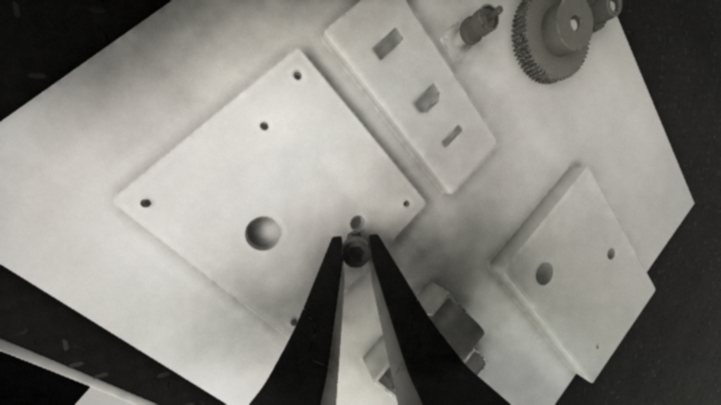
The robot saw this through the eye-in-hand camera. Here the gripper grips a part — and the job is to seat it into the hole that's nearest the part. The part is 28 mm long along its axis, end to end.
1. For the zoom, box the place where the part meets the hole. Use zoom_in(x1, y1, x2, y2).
zoom_in(320, 190, 420, 290)
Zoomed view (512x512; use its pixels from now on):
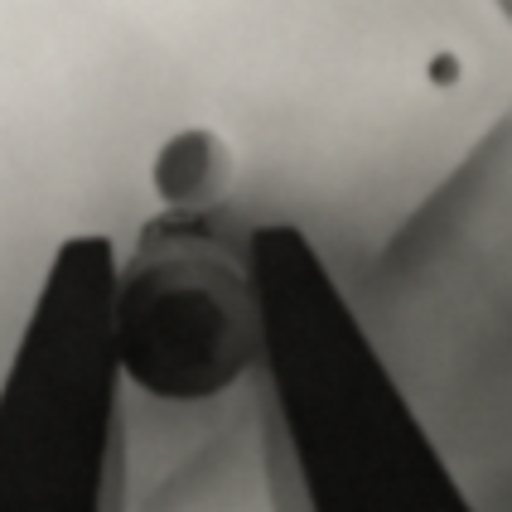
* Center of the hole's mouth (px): [196, 171]
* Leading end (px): [175, 245]
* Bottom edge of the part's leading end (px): [175, 282]
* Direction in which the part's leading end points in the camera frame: [-0.06, -0.12, 0.99]
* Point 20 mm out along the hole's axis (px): [259, 206]
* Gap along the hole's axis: 0.3 cm
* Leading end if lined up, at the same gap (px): [203, 175]
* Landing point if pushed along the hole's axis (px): [168, 240]
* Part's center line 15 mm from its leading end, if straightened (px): [219, 279]
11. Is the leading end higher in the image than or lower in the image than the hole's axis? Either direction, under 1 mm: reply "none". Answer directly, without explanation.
Lower
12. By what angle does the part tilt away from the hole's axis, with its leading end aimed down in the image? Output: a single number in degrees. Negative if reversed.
-2
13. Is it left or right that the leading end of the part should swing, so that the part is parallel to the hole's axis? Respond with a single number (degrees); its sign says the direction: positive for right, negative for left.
-15
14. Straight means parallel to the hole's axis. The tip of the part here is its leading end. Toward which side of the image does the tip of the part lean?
Right
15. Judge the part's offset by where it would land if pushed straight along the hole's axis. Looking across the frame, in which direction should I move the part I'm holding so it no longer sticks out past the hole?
To the right.
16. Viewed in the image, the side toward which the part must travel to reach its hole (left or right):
Right
